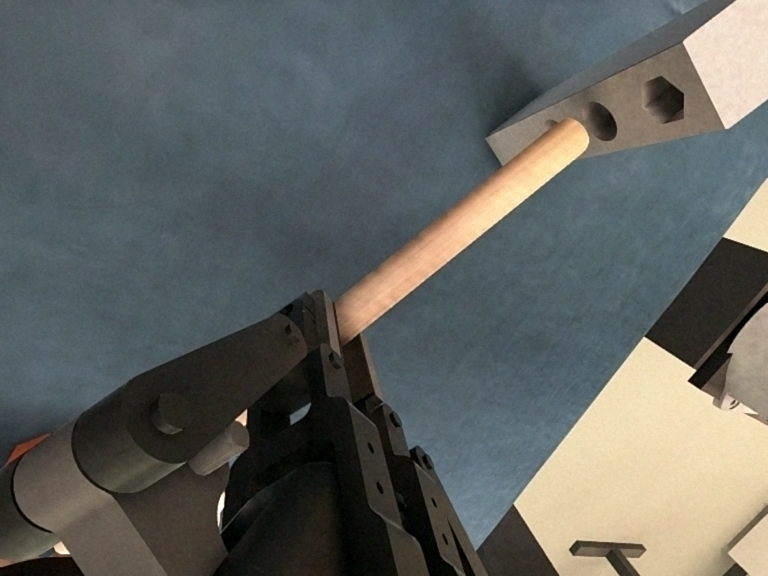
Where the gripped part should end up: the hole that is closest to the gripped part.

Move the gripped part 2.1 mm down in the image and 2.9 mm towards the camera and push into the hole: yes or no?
No. That move goes the wrong way. Tilt the gripped part's rear end 3 degrees away from the camera, pivoting on its leading end. Move the gripped part 2.1 mm down in the image and 2.9 mm away from the camera. Then push it straight in.
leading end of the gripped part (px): (576, 132)
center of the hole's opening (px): (599, 121)
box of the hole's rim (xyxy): [582, 101, 617, 141]
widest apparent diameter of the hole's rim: 45 px
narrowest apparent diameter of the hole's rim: 28 px
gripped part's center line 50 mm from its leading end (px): (473, 215)
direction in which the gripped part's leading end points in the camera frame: [0.78, -0.63, 0.03]
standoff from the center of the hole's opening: 10.9 mm
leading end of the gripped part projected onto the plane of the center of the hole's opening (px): (599, 114)
